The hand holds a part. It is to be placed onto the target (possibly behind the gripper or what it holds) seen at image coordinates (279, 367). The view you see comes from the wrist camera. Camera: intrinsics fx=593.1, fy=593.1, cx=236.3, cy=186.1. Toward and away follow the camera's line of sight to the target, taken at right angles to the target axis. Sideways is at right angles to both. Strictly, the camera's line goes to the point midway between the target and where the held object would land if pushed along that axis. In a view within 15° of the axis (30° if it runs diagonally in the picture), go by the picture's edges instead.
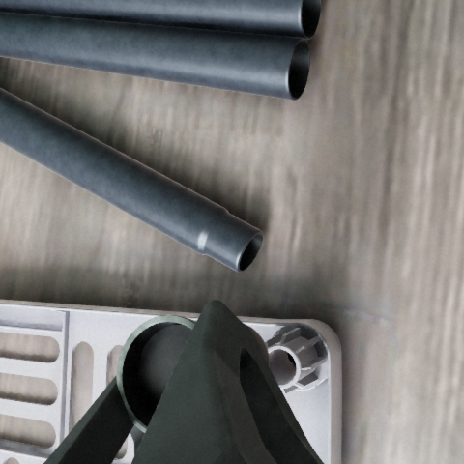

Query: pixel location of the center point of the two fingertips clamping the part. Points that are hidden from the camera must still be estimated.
(185, 347)
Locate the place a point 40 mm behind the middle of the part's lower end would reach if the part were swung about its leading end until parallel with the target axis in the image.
(167, 392)
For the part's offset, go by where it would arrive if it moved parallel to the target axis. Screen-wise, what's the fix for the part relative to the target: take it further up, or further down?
Take it further down on the screen.
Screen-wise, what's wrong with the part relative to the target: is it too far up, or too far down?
It's too far up on the screen.
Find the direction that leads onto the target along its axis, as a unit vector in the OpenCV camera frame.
[0.38, 0.09, 0.92]
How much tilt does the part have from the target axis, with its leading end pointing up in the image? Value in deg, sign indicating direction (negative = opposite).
-5
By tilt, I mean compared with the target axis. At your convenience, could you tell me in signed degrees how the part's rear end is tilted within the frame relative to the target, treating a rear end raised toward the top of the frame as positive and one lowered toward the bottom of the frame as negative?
+5°
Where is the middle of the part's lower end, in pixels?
(234, 361)
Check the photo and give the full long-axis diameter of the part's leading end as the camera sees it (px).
81 px
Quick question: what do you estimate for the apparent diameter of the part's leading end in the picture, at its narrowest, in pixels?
71 px
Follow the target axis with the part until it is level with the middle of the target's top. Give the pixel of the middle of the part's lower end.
(268, 345)
